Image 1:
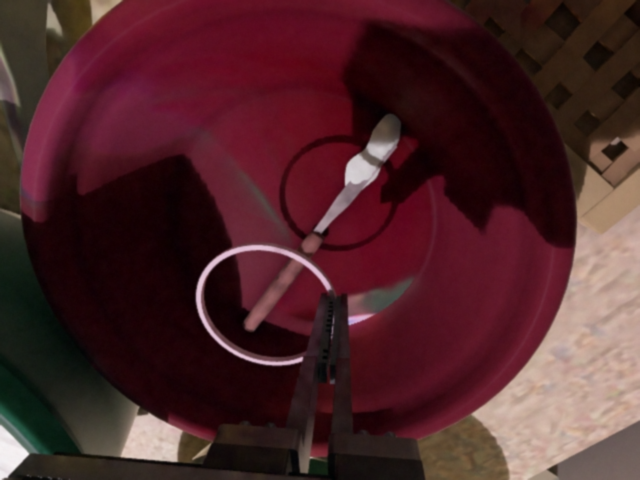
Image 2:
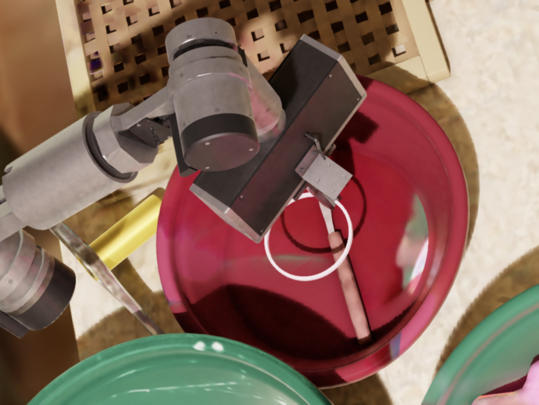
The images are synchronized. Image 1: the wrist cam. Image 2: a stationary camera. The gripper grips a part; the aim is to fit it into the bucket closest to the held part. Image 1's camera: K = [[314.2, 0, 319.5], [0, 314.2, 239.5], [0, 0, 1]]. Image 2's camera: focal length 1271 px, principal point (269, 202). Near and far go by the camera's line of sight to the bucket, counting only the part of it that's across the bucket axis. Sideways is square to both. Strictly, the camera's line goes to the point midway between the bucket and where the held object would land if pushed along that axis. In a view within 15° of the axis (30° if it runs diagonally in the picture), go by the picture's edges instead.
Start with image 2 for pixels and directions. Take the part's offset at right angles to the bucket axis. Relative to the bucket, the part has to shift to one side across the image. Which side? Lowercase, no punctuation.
left

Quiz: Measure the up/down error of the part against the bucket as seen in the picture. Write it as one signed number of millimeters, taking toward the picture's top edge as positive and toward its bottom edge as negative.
-14.0 mm

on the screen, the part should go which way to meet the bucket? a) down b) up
b
